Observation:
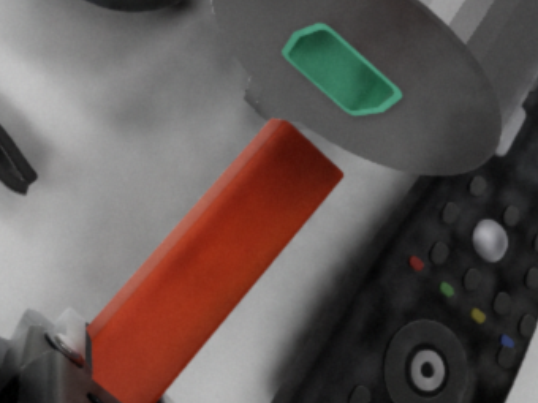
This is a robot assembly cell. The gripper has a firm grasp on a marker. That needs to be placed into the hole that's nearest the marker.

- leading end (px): [304, 147]
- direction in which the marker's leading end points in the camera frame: [0.66, -0.73, 0.20]
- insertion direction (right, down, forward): [0.59, -0.72, 0.36]
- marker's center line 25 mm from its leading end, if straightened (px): [239, 238]
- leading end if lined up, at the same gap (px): [294, 131]
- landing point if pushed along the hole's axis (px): [346, 89]

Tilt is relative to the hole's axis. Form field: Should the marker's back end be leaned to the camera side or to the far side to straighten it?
The back end should be leaned 9.0° to the camera side.

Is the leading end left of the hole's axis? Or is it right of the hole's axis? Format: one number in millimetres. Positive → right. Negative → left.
+4

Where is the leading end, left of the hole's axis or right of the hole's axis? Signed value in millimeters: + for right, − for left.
+4

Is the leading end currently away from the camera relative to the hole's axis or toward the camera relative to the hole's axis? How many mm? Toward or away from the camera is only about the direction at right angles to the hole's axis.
4 mm away

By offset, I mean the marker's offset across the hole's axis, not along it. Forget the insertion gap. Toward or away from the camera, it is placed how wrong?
Too far away from the camera

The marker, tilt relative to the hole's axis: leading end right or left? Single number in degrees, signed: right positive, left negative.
+4.5
